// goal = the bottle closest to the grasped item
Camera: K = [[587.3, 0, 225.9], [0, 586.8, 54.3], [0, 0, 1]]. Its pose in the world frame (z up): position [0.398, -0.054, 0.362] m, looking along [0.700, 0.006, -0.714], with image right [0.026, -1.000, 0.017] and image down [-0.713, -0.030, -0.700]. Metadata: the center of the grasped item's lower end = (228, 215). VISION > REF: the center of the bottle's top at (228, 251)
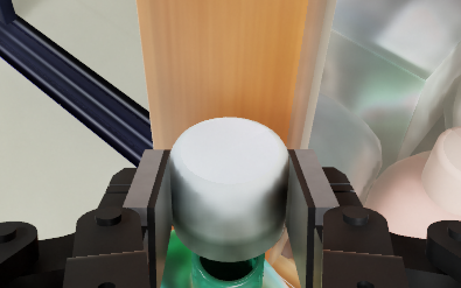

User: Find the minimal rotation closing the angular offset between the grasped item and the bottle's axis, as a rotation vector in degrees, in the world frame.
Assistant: [1, -14, 0]
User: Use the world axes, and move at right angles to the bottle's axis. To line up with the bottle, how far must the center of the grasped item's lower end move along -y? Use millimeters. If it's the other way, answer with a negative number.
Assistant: +0.3
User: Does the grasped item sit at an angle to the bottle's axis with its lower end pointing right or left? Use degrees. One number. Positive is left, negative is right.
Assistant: -1.1
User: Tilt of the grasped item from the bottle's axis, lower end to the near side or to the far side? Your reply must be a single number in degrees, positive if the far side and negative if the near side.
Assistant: -14.1
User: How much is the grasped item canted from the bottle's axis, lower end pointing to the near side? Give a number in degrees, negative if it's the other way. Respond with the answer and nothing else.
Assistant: +14.1
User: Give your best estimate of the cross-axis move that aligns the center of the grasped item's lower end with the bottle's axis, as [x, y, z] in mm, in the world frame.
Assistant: [-0.1, -0.3, 0.0]
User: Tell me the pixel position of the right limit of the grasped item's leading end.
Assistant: (285, 217)
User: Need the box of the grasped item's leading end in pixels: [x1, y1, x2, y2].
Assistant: [172, 176, 284, 262]
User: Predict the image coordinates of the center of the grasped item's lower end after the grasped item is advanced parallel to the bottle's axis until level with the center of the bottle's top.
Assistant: (227, 251)
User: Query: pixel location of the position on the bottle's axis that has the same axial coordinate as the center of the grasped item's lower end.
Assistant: (229, 216)
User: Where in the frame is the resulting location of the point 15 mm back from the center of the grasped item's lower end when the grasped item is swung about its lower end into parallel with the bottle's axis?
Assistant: (230, 186)
